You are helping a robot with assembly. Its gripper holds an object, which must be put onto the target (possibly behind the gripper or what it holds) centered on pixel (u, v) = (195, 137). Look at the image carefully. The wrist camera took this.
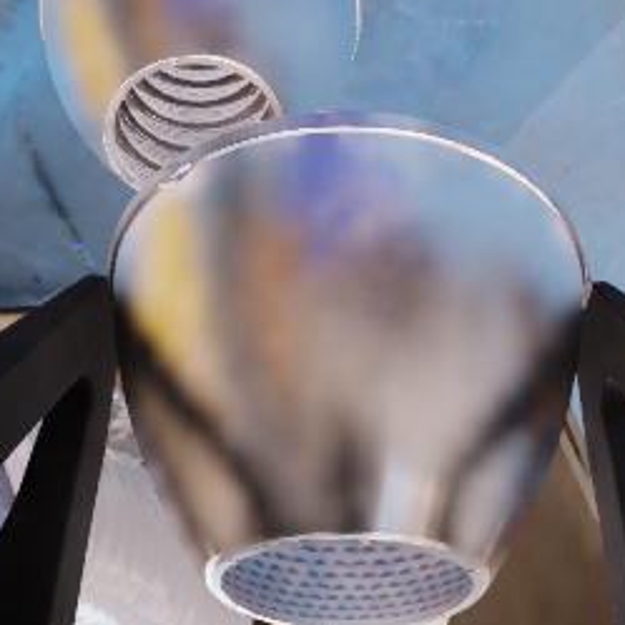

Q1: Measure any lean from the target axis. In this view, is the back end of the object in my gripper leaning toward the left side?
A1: Yes
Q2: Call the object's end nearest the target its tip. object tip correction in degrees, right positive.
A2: -9
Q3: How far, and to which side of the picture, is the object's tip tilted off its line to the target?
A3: 9° to the right
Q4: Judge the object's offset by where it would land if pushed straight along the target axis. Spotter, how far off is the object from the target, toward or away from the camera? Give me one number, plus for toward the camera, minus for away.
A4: -11.0 mm
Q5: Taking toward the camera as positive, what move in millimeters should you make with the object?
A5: 11.0 mm
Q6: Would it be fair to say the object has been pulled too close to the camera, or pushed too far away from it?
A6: pushed
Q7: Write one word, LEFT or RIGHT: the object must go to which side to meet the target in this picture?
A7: LEFT
